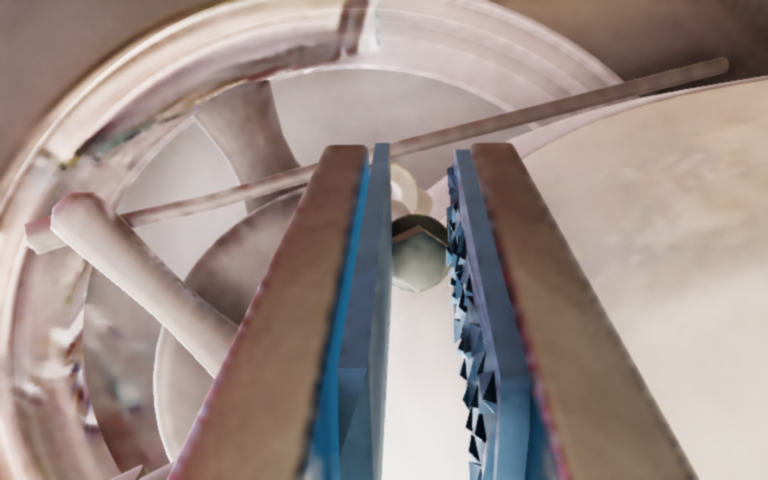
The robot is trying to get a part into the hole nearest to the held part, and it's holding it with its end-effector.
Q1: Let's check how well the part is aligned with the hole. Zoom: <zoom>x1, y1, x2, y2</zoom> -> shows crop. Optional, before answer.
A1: <zoom>350, 160, 450, 260</zoom>
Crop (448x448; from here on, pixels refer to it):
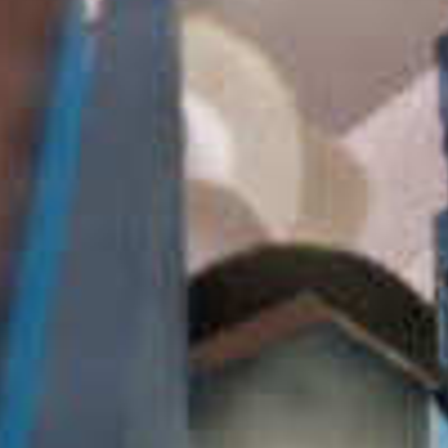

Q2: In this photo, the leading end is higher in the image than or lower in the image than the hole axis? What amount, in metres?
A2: lower, 0.0028 m

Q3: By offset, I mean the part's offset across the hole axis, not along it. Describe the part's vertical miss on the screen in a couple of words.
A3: Too far down

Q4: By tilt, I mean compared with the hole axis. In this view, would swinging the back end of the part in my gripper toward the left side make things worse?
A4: No

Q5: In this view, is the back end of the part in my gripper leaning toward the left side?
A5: No

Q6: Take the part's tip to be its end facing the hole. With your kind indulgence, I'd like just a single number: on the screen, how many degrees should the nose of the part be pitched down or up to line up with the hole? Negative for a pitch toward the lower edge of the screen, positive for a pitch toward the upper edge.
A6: -4°

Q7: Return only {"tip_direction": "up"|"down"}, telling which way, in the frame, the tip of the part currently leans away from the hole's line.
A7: {"tip_direction": "up"}
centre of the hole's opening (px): (156, 161)
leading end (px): (195, 242)
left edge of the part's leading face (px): (128, 243)
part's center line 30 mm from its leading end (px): (275, 389)
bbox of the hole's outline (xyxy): [90, 94, 223, 227]
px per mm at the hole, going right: 20.5
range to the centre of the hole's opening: 14.7 cm
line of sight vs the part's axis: 11°

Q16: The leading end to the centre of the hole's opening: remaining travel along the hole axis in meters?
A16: Can't tell exactly from nearly end-on: probably 0.0000 to 0.0140 m. A side view would help.
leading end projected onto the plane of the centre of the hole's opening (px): (180, 220)
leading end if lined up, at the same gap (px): (170, 179)
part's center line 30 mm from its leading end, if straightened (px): (251, 325)
